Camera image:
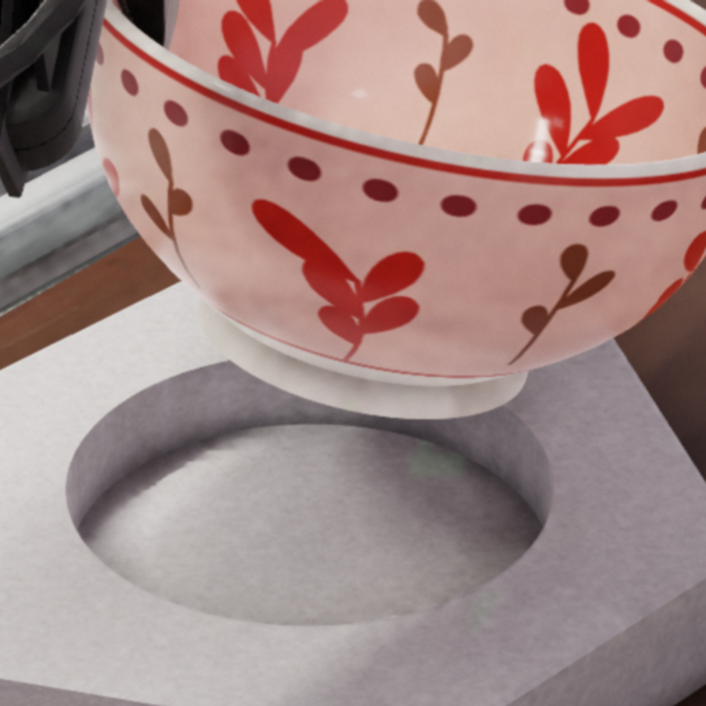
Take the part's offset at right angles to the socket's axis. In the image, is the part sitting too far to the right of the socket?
Yes
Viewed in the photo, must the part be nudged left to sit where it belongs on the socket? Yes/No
Yes
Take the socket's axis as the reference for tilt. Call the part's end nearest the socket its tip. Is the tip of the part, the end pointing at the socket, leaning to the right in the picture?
No
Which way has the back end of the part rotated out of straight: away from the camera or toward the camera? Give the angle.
Away from the camera, 6.3°
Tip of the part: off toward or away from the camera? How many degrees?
Toward, 6.3°
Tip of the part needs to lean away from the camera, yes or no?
Yes
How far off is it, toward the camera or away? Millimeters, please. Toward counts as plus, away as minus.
-20 mm
